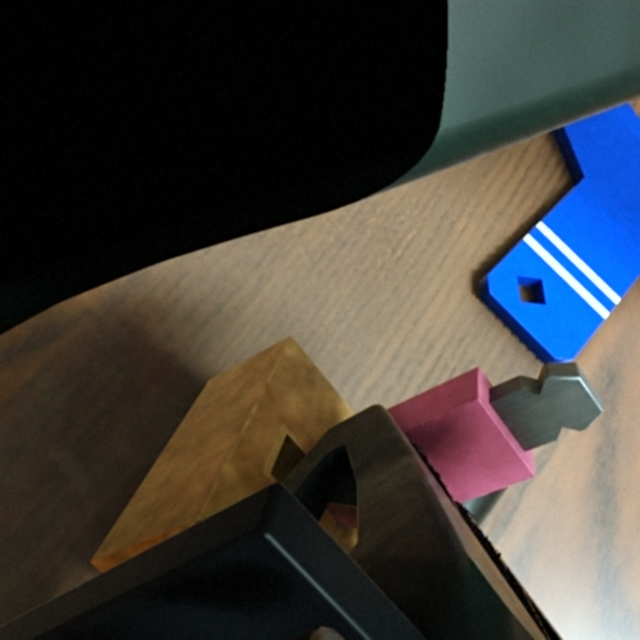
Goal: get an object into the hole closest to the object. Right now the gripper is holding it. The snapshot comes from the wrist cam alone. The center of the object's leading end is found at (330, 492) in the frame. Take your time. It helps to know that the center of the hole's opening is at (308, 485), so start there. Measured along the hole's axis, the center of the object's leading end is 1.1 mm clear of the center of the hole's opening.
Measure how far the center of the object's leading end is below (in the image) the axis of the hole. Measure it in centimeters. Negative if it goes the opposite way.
0.3
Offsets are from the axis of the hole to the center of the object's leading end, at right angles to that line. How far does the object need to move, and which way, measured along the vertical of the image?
3 mm toward the top
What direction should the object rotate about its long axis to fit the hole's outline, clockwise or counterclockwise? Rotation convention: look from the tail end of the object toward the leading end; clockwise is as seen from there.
counterclockwise
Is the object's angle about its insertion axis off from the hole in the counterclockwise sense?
No.
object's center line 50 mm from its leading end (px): (541, 406)
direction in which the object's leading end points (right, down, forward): [-0.76, 0.45, 0.46]
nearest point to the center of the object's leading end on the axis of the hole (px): (312, 484)
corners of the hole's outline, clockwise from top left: (286, 433), (342, 496), (331, 540), (270, 473)
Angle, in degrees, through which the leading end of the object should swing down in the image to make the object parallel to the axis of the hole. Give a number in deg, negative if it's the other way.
-2
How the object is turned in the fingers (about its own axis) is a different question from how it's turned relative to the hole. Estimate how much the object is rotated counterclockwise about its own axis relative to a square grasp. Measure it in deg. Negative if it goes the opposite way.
-1
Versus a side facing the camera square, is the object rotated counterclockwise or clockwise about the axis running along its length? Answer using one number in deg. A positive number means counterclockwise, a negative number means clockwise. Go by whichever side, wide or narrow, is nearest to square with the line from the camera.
34
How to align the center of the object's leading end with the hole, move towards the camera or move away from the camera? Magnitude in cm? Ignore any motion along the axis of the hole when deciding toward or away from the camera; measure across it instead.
towards, 0.6 cm
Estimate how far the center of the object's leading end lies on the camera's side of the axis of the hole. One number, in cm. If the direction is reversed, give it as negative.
-0.6
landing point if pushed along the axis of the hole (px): (327, 493)
